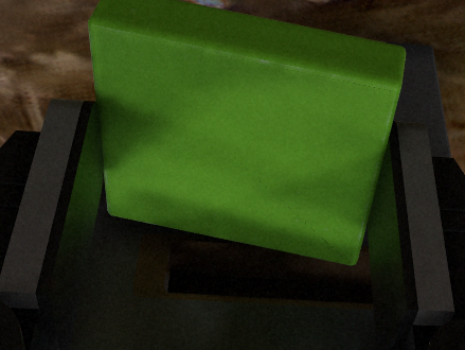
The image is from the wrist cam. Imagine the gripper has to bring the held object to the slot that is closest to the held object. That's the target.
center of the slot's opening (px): [297, 273]
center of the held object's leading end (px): [236, 222]
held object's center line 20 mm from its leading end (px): [242, 155]
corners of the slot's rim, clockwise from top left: [169, 239], [420, 255], [426, 307], [163, 292]
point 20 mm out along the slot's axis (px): [309, 210]
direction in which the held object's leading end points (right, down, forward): [-0.12, 0.69, 0.72]
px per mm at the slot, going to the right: 5.1
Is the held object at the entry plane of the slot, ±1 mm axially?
no
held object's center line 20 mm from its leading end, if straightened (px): [243, 154]
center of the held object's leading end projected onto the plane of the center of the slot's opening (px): [234, 244]
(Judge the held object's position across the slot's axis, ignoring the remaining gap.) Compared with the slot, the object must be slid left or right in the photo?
Right
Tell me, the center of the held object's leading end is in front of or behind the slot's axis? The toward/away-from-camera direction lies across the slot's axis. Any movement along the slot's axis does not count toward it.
behind
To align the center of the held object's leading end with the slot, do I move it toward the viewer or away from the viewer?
toward
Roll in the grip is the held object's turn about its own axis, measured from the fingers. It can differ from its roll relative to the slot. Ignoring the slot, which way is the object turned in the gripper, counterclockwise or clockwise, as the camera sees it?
It's turned clockwise in the gripper.
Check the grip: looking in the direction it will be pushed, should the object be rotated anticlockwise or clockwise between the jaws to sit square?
It should be rotated anticlockwise between the jaws.
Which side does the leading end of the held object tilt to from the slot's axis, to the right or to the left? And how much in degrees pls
0.4° right
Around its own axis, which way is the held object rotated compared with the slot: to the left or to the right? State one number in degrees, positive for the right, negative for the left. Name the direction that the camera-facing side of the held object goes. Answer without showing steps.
-10.3
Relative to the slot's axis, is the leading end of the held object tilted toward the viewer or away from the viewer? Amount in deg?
0.5° away
